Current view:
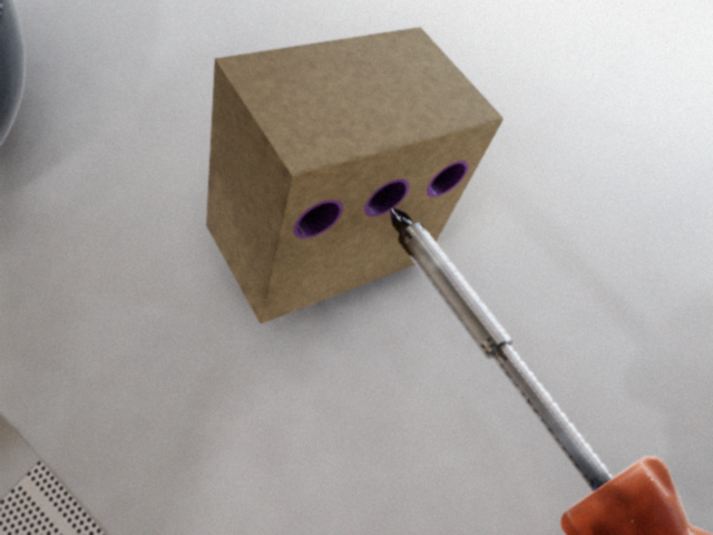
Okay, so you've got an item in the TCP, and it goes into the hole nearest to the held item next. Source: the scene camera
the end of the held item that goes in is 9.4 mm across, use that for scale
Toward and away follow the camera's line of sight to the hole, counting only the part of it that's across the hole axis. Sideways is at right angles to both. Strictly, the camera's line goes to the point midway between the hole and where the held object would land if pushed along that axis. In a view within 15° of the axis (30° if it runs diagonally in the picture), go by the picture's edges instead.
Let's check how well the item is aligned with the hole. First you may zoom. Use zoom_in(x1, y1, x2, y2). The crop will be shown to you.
zoom_in(330, 150, 450, 270)
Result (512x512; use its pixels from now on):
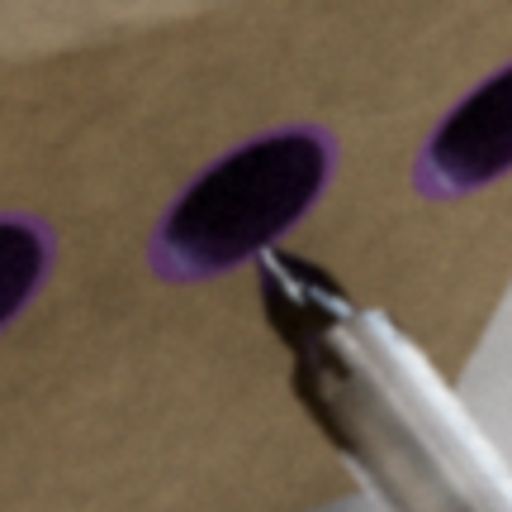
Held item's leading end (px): [261, 249]
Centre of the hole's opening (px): [244, 205]
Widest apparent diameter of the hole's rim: 193 px
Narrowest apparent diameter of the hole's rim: 89 px
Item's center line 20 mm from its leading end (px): [404, 436]
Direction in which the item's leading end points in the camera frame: [-0.51, -0.73, 0.45]
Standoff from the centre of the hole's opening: 2.8 mm
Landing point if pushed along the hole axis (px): [242, 223]
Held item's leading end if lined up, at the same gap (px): [263, 231]
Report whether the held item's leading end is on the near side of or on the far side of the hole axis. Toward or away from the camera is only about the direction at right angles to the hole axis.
Far side
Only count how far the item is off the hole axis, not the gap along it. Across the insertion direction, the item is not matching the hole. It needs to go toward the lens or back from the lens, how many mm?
Toward the lens, 2.3 mm.
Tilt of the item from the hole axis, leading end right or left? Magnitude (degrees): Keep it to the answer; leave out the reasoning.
Left, 1 degree
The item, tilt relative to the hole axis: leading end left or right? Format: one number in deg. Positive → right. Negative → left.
-1
